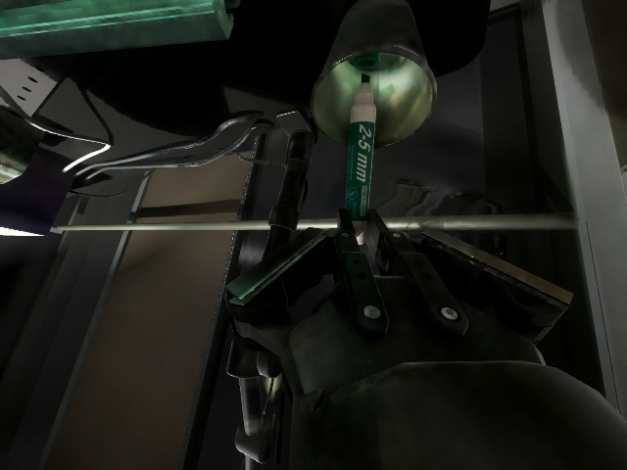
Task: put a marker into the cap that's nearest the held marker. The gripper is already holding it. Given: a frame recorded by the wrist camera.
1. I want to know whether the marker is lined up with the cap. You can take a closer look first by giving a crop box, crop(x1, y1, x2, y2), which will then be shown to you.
crop(310, 30, 410, 130)
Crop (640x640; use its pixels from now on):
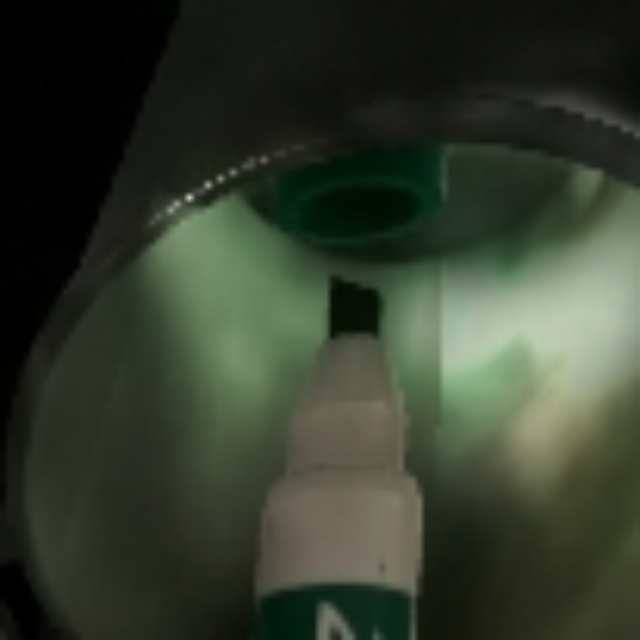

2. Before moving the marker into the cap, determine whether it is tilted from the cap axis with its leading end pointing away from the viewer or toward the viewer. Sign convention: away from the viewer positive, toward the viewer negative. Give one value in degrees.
6

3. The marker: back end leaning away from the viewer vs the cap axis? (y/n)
no

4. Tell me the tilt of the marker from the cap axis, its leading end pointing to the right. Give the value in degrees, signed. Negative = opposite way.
1

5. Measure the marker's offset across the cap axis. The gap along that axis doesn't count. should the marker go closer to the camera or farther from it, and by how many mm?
closer to the camera, 6.0 mm

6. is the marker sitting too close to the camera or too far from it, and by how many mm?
too far from the camera, 6.0 mm

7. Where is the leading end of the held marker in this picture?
[351, 278]

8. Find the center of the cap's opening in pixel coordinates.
[356, 212]

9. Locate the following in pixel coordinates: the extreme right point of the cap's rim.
[422, 206]

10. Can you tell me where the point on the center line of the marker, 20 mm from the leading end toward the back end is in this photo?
[336, 494]

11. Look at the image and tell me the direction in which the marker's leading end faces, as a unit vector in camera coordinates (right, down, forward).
[0.03, -0.98, -0.21]

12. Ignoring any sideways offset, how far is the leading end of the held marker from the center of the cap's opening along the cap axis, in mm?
3.6 mm

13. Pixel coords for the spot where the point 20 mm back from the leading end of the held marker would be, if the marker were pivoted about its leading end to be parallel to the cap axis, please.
[340, 499]

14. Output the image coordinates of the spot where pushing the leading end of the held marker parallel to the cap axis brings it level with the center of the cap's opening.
[353, 236]
